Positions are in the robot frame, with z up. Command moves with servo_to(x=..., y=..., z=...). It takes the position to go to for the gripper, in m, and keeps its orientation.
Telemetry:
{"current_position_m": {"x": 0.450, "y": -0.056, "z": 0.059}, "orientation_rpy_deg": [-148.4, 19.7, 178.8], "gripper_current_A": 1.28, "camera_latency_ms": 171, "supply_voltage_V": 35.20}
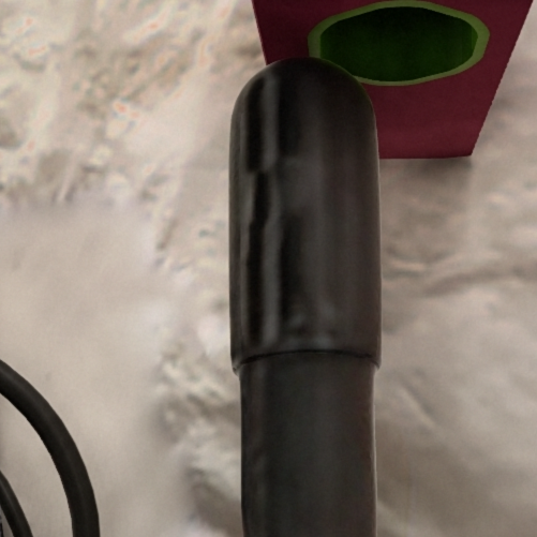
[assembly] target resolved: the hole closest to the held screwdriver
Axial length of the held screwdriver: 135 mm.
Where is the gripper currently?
{"x": 0.450, "y": -0.056, "z": 0.059}
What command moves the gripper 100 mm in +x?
servo_to(x=0.550, y=-0.056, z=0.059)
